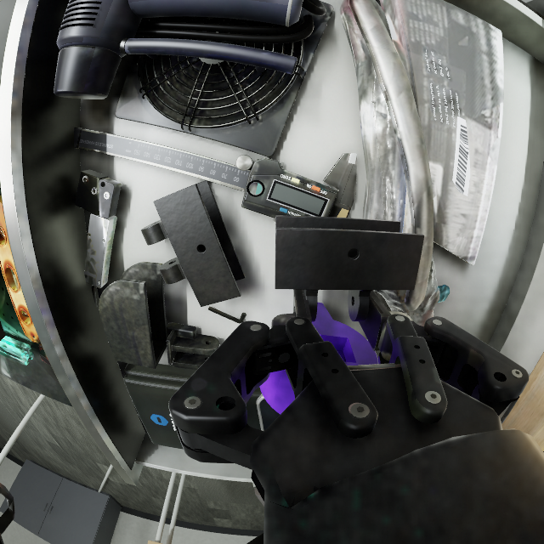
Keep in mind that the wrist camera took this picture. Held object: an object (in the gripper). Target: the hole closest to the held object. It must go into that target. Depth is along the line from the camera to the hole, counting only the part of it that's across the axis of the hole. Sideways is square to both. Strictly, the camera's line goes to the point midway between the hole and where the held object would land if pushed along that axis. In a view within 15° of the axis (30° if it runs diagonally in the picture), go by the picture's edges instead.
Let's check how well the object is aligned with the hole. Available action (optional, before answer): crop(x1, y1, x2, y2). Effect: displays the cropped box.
crop(220, 150, 460, 390)
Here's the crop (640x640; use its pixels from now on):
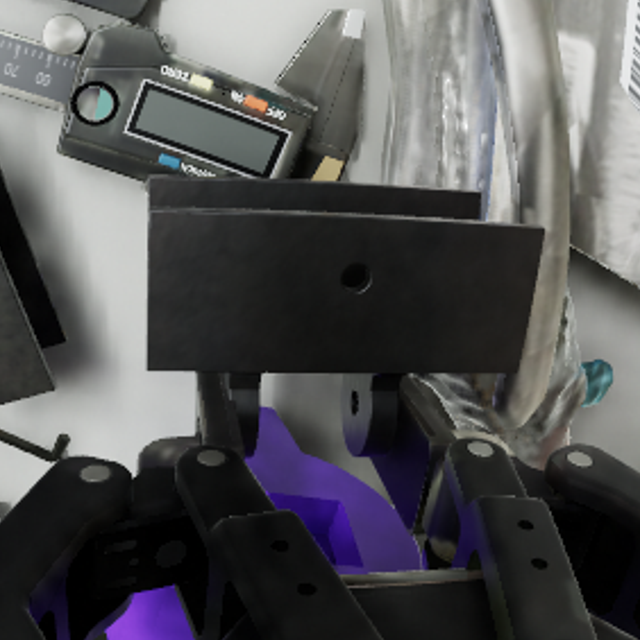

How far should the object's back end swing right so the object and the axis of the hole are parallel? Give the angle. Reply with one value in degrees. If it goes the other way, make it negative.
+10

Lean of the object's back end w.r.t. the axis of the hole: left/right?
left

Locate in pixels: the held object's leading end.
[298, 449]

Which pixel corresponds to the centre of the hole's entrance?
[280, 524]

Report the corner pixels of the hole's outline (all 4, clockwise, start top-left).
[200, 482], [341, 501], [364, 567], [207, 550]

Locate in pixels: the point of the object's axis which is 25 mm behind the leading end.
[310, 348]

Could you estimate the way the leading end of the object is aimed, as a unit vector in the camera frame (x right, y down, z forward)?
[-0.02, 0.93, 0.38]

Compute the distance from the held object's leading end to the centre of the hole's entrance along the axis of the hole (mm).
21.2

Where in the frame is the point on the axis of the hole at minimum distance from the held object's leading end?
[306, 452]

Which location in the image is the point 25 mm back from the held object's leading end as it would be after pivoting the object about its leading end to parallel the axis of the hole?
[330, 352]
